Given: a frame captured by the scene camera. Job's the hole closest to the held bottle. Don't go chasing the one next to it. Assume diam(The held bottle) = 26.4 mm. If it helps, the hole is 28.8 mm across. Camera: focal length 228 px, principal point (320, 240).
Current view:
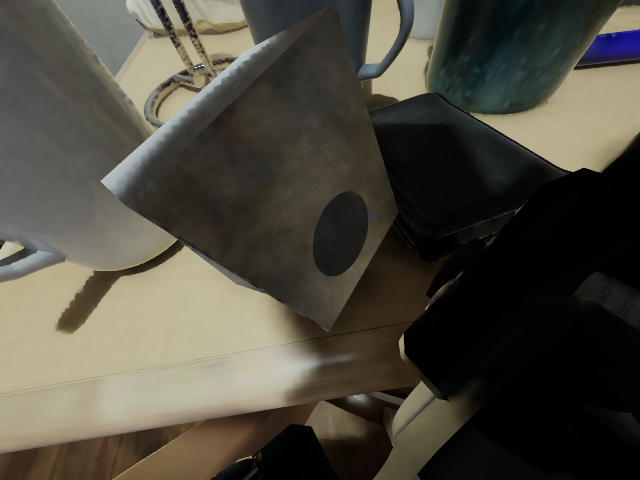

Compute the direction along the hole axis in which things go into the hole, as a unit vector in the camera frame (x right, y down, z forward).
[-0.72, -0.26, 0.65]

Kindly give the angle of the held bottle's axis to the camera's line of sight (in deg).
77°

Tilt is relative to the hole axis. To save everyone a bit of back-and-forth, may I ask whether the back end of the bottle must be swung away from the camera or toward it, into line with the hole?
Away

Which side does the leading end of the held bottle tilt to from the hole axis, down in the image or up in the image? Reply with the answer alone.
Up

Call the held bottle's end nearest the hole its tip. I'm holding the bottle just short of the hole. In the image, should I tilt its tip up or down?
Down

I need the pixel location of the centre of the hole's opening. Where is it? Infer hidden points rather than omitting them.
(343, 235)

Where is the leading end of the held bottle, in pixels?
(451, 270)

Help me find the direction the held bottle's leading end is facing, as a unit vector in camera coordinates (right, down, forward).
[-0.56, -0.52, 0.65]

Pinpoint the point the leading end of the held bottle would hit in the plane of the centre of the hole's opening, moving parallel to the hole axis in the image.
(344, 236)

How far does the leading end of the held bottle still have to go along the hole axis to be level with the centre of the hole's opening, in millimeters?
32.7 mm

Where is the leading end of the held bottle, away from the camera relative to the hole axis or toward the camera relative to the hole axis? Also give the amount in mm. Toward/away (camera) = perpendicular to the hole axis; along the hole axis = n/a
Away, 0.5 mm
